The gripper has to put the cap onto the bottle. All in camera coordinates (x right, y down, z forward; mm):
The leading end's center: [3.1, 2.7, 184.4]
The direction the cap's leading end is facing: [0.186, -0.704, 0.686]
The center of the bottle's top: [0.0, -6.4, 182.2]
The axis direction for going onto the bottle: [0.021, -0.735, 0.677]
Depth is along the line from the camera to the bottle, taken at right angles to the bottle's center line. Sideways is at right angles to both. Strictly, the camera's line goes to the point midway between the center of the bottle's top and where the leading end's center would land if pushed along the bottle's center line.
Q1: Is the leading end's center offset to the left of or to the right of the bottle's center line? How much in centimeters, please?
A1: right, 0.33 cm

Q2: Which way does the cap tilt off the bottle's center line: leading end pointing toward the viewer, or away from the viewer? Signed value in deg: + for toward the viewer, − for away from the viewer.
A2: -2

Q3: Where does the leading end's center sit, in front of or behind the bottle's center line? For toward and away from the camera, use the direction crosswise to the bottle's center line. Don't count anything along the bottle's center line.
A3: behind

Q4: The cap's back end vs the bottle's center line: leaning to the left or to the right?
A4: left
